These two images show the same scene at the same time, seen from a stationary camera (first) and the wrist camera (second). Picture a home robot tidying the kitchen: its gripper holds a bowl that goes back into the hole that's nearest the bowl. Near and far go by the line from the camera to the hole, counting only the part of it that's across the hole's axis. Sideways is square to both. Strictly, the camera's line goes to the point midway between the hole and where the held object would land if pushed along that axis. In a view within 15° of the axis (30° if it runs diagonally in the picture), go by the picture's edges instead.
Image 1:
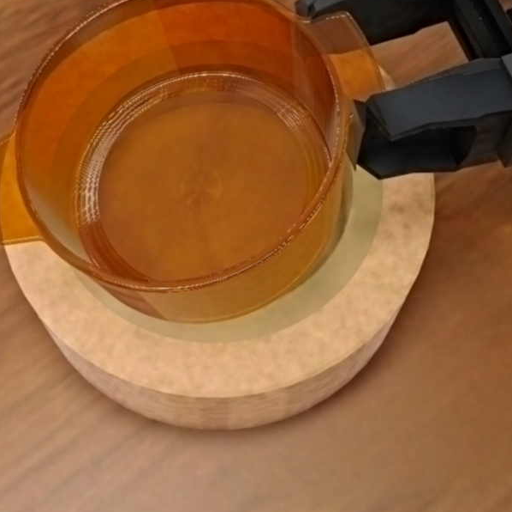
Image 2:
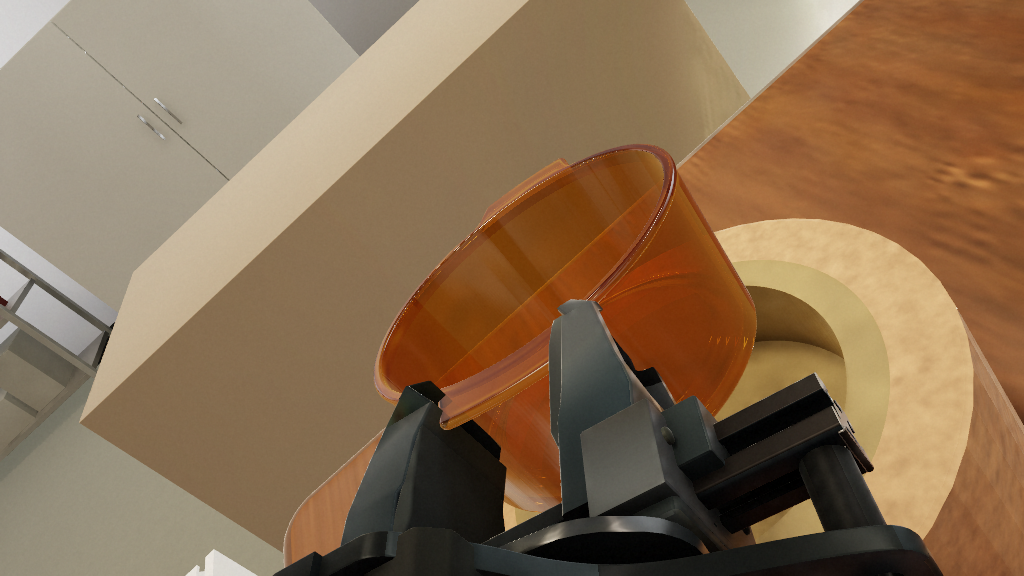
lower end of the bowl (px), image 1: [202, 190]
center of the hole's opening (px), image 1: [214, 181]
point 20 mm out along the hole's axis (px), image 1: [212, 150]
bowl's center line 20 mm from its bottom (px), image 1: [189, 161]
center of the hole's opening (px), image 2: [677, 416]
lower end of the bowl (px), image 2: [612, 382]
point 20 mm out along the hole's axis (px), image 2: [632, 368]
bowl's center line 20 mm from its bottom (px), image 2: [565, 325]
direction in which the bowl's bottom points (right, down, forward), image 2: [0.60, 0.72, 0.35]
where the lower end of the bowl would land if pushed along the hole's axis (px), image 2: [643, 414]
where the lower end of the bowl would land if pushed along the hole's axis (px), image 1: [204, 211]
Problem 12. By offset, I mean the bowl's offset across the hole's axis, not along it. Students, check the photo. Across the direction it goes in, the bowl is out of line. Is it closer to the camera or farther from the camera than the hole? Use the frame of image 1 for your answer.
Closer
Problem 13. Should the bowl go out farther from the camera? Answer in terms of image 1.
Yes
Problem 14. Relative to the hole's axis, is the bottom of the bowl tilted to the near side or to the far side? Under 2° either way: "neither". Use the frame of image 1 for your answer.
neither
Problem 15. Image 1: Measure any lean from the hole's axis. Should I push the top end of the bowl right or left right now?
Right
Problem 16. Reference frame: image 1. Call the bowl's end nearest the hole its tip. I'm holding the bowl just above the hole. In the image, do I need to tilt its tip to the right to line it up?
No
